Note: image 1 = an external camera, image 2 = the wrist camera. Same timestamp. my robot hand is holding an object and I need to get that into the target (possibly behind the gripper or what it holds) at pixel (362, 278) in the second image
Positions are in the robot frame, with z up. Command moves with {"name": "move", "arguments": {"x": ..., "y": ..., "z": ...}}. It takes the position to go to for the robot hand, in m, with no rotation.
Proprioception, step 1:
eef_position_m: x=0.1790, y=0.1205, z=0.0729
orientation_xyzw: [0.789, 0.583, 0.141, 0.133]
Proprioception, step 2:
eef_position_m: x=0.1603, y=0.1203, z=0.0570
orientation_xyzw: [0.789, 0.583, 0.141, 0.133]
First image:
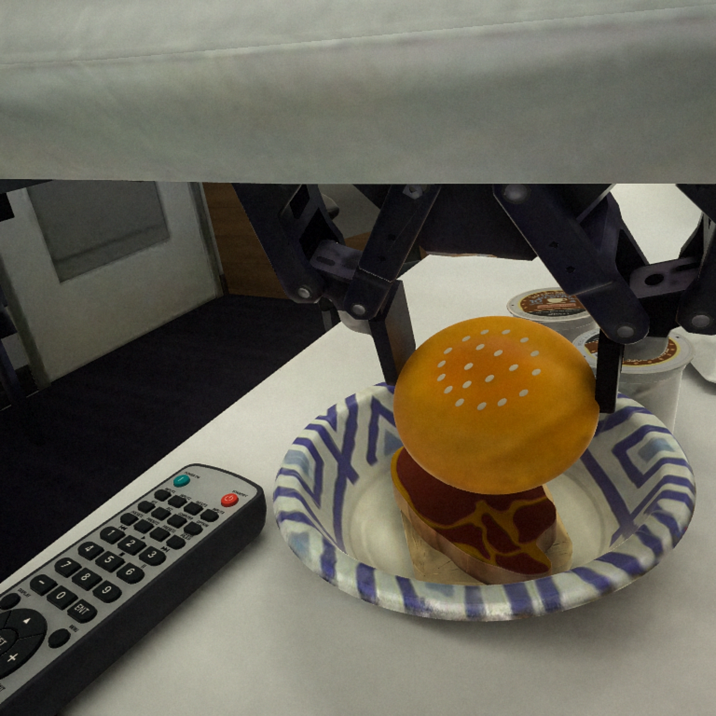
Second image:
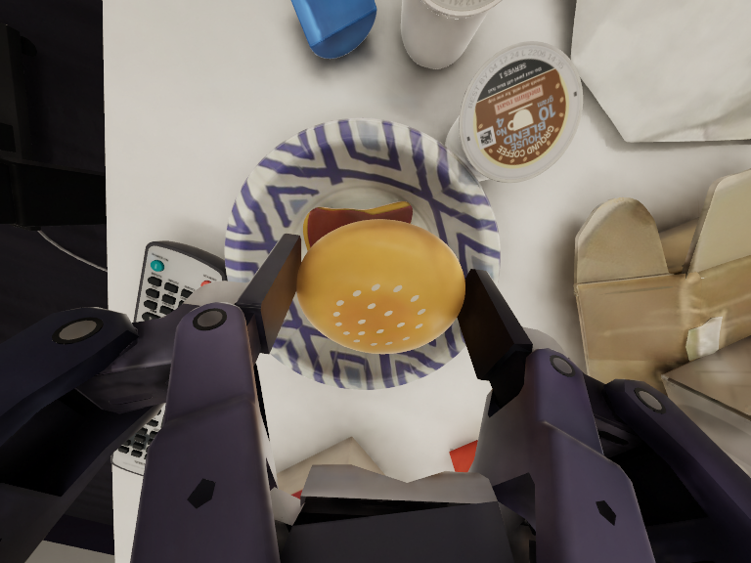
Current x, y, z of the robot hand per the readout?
x=0.1603, y=0.1203, z=0.0570

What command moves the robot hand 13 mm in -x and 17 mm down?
{"name": "move", "arguments": {"x": 0.1473, "y": 0.1203, "z": 0.0400}}
